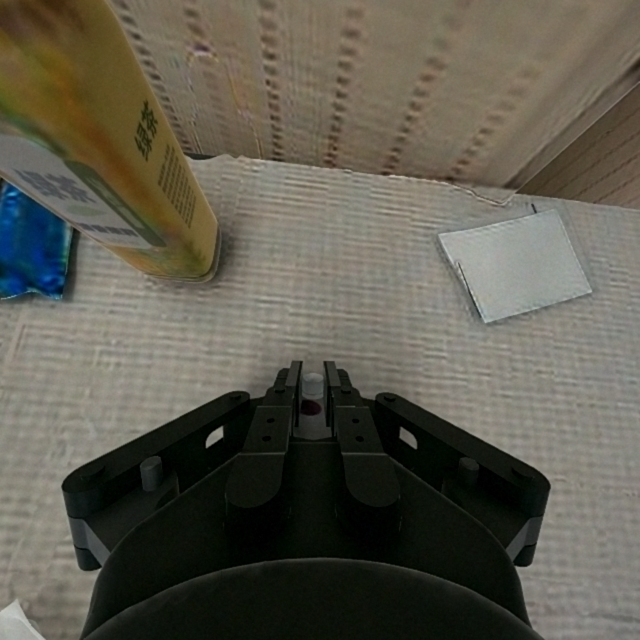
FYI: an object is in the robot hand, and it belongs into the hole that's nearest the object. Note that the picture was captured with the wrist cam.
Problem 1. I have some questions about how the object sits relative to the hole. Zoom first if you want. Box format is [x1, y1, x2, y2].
[260, 360, 360, 460]
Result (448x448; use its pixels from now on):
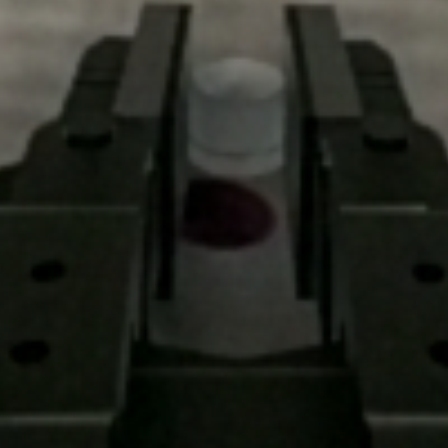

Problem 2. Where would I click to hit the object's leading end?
(237, 149)

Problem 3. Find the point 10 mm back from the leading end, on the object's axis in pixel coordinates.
(239, 82)

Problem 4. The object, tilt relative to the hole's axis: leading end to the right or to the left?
right

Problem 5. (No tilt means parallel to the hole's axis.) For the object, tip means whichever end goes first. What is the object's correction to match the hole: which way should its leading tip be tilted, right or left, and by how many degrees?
Left, 7 degrees

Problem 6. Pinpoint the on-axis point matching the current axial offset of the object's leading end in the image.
(225, 150)

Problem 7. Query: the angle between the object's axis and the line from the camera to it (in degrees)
60 degrees

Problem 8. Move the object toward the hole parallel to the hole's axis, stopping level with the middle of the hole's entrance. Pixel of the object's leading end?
(227, 210)

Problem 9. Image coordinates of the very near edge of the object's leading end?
(233, 177)

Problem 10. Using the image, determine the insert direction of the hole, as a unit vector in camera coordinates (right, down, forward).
[-0.15, 0.95, 0.26]

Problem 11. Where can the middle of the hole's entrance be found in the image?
(215, 211)

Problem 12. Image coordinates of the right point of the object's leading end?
(289, 152)

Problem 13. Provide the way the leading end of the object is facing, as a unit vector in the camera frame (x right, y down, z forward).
[-0.03, 0.97, 0.25]

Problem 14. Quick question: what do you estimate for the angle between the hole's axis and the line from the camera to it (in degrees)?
56 degrees

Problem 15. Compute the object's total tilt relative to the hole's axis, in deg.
7 degrees
